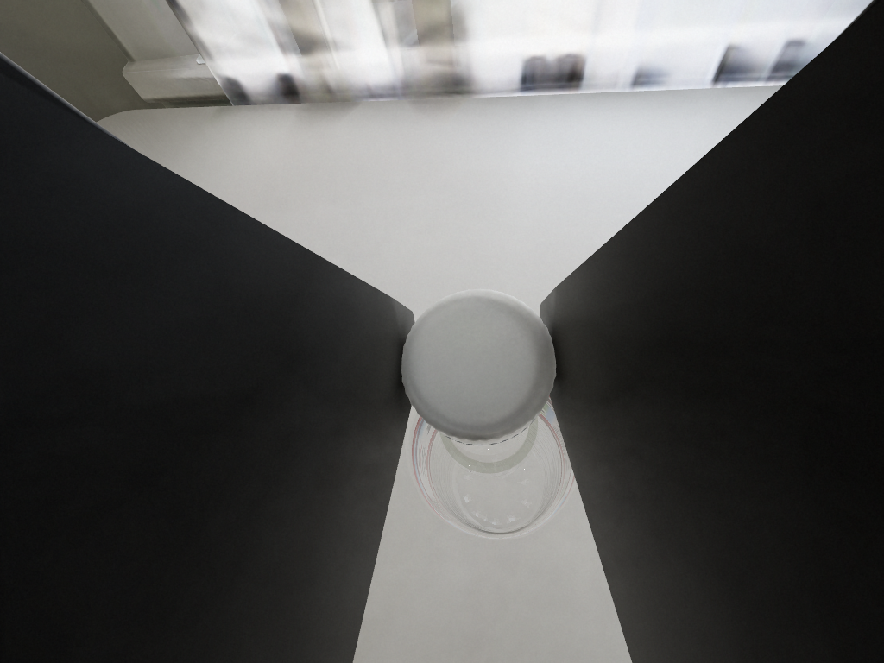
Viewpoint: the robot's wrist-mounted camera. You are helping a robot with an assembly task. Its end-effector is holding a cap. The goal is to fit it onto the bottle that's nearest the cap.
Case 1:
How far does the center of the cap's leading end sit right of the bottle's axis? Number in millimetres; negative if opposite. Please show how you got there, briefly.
Lower end at (479, 375), bottle at (487, 420)
Gap along the axis ≈ 38.4 mm
Pushed straight on, it lands at (486, 420)
Its miss has a component of 0.9 px left
Scale that way ≈ 3.37 px/mm
Offset = 0.9 / 3.37 = 0.3 mm
=> -0.3
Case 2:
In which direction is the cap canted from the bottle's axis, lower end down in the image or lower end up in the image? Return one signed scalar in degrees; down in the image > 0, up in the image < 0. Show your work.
Lower end at (479, 375)
10 mm back along its center line: (477, 365)
If it were straight, that would be at (477, 357)
The difference has a component of 7.2 px down in the image
At about 4.93 px/mm, that's 7.2 / 4.93 = 1.5 mm
Its tail end leans asin(1.5 / 10) = 9° that way, so its lower end points up in the image
=> -9
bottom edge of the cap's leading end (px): (483, 446)
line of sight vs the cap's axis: 12 degrees
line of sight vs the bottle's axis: 14 degrees
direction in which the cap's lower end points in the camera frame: [0.13, 0.31, 0.94]
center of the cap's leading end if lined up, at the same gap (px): (481, 376)
